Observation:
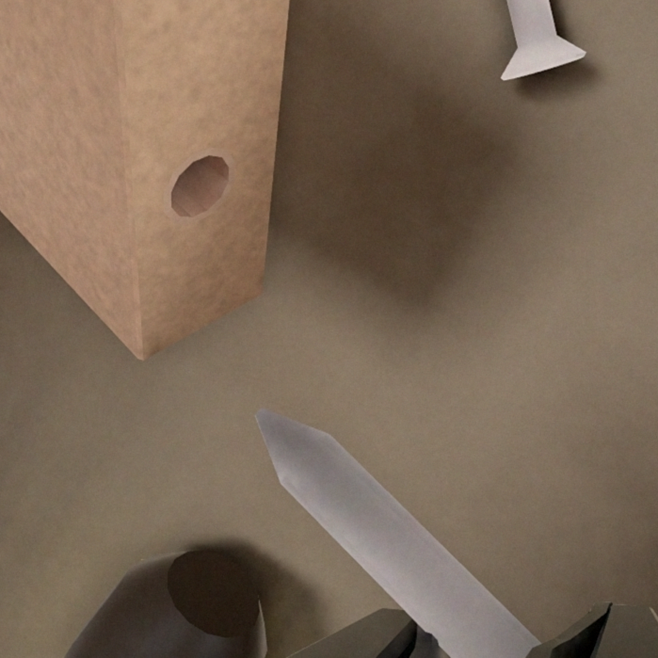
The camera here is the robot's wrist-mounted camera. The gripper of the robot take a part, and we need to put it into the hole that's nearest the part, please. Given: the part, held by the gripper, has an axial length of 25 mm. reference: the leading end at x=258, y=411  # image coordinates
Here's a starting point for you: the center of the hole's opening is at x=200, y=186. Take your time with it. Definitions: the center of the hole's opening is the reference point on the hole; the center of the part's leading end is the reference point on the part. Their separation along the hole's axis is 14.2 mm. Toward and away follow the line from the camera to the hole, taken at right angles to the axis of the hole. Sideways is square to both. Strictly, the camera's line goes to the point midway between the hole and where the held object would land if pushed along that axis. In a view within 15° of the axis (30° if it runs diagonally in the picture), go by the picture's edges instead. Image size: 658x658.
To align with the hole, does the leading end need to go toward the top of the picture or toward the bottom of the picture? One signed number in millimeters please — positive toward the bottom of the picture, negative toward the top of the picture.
-8.2
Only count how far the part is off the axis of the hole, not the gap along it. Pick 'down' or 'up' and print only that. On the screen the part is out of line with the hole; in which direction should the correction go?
up
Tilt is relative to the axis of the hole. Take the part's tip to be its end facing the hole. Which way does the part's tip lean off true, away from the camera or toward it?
Toward
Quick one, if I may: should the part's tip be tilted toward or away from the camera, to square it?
Away
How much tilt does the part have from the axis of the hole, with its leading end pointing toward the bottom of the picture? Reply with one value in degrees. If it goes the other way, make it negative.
-1
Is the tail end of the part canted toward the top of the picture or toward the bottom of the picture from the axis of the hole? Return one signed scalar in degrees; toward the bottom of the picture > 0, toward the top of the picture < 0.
1
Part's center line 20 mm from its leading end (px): x=495, y=649
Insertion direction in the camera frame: [-0.69, -0.59, 0.43]
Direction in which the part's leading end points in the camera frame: [-0.72, -0.67, 0.21]
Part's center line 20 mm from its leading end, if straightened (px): x=499, y=655
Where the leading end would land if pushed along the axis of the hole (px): x=131, y=282
